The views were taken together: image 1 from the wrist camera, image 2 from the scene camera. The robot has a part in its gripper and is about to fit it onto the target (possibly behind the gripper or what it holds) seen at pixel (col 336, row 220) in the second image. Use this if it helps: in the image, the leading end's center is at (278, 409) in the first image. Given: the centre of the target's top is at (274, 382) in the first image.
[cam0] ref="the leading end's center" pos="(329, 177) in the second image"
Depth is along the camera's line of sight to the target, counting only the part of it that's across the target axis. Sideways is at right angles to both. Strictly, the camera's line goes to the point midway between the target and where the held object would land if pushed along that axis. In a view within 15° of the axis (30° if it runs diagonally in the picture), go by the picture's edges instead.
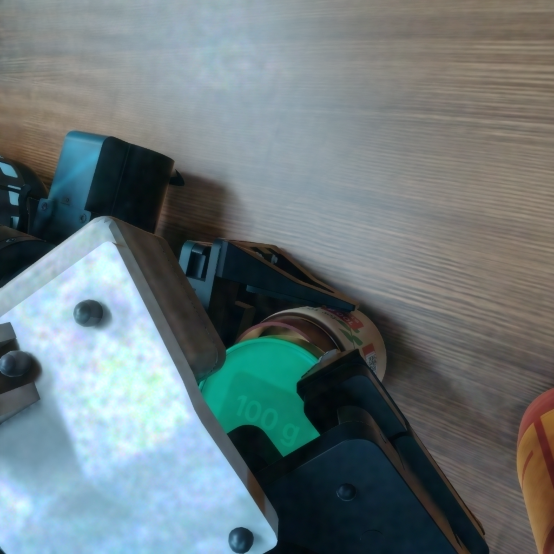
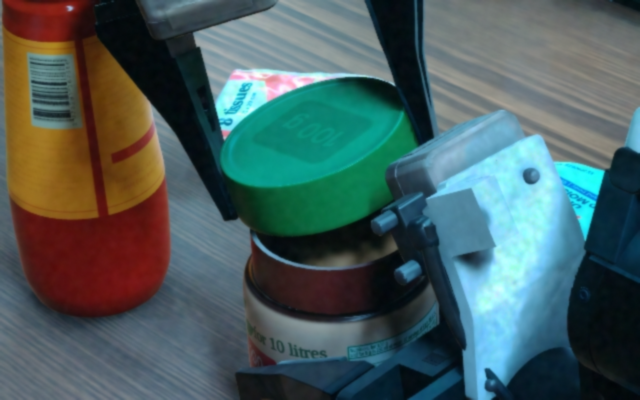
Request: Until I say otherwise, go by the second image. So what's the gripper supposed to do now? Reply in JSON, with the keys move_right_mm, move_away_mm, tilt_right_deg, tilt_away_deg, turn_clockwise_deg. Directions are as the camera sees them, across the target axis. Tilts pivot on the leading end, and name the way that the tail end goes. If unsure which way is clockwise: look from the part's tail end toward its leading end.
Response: {"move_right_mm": 1.4, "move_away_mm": -11.5, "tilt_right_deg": 15, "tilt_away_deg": -1, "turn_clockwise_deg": 0}
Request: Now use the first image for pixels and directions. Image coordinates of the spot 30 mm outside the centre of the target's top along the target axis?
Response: (240, 399)
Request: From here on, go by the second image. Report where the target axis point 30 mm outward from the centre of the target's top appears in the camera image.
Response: (331, 144)
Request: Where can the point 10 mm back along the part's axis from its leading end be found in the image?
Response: (320, 153)
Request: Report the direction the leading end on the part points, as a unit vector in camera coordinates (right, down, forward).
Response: [0.31, 0.81, 0.50]
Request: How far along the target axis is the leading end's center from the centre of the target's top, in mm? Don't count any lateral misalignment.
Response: 10.0 mm
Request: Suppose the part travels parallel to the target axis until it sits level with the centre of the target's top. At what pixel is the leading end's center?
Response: (331, 202)
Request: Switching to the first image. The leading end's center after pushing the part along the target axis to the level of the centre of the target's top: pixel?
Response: (288, 403)
